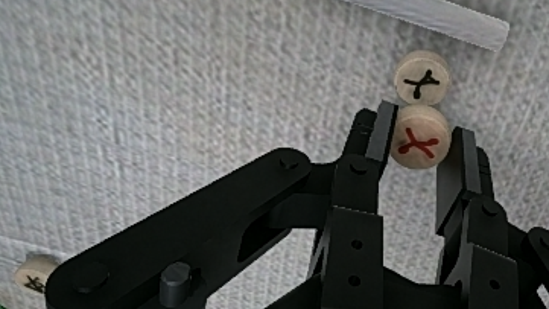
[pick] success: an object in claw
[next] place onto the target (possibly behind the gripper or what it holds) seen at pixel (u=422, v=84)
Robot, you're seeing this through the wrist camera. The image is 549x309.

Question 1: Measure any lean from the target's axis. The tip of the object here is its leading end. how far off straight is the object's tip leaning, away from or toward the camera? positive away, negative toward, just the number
+5°

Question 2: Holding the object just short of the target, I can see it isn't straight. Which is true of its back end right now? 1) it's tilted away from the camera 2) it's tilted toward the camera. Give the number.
2

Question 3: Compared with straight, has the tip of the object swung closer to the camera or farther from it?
farther

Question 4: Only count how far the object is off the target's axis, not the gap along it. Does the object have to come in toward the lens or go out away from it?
in

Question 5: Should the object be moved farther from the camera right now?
No
